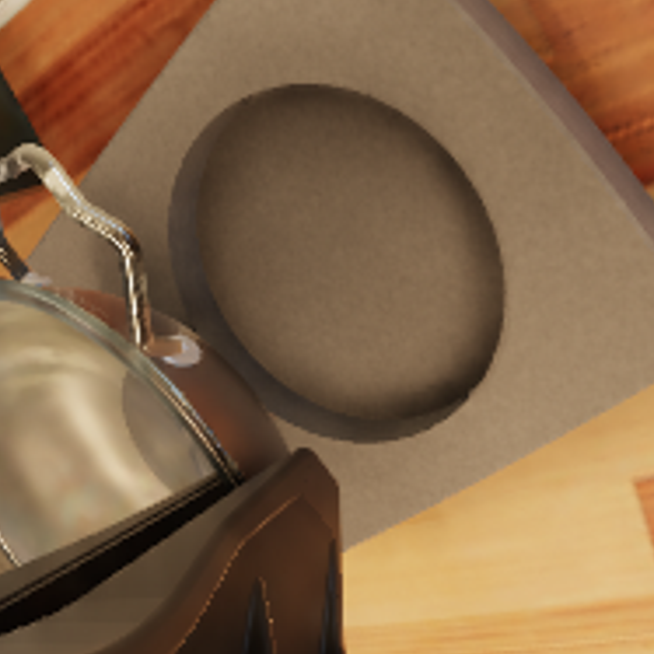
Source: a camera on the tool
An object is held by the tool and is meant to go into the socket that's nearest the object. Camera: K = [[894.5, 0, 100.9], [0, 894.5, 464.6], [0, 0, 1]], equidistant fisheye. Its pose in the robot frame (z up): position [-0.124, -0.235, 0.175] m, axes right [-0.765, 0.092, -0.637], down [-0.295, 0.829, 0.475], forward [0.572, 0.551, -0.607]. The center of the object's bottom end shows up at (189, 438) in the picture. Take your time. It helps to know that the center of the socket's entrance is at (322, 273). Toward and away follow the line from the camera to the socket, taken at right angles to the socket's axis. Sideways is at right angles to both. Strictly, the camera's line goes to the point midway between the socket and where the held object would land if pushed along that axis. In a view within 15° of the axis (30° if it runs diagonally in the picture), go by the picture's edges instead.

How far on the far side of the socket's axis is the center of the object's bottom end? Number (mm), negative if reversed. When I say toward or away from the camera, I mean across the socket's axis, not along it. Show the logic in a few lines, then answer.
Leading end at (189, 438), socket at (322, 273)
Gap along the axis ≈ 32.5 mm
Pushed straight in, it lands at (271, 373)
Its miss has a component of 101.3 px further from the camera
Scale that way ≈ 3.63 px/mm
Offset = 101.3 / 3.63 = 27.9 mm
Answer: 27.9
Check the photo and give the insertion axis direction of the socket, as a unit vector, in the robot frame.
[0.00, 0.00, -1.00]
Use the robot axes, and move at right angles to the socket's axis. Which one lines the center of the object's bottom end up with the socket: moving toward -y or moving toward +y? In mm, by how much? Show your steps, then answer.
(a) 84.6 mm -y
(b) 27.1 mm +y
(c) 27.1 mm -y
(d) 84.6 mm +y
Move toward the bottom of the picture ≈ -10.7 mm, along [-0.70, 0.71, 0.00]
Move further from the camera ≈ -27.9 mm, along [0.71, 0.70, 0.00]
y: -10.7 × 0.71 + -27.9 × 0.7 = -27.1 mm
Answer: c
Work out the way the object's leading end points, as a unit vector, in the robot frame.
[-0.12, -0.12, -0.99]
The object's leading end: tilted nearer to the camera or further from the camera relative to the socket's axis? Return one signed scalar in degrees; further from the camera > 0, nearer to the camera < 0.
-10
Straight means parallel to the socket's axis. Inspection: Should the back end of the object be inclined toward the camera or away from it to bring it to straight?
The back end should be inclined 10° toward the camera.
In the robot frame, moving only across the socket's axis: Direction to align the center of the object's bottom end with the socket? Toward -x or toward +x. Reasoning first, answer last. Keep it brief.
Move toward the bottom of the picture ≈ -10.7 mm, along [-0.70, 0.71, 0.00]
Move further from the camera ≈ -27.9 mm, along [0.71, 0.70, 0.00]
x: -10.7 × -0.7 + -27.9 × 0.71 = -12.3 mm
Answer: -x
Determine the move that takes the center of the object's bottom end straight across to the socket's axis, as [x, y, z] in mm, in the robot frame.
[-12.5, -27.2, 0.0]
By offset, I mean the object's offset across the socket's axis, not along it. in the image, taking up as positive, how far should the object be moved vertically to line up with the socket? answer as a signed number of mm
+10.7 mm
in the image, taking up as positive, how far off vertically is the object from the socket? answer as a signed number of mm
-10.7 mm
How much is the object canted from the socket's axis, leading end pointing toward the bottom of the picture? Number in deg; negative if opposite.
0
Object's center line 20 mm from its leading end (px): (121, 492)
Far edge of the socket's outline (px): (213, 359)
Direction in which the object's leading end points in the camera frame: [0.71, -0.53, 0.47]
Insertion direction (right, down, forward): [0.64, -0.47, 0.61]
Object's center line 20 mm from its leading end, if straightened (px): (128, 486)
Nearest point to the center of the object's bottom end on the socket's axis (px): (240, 330)
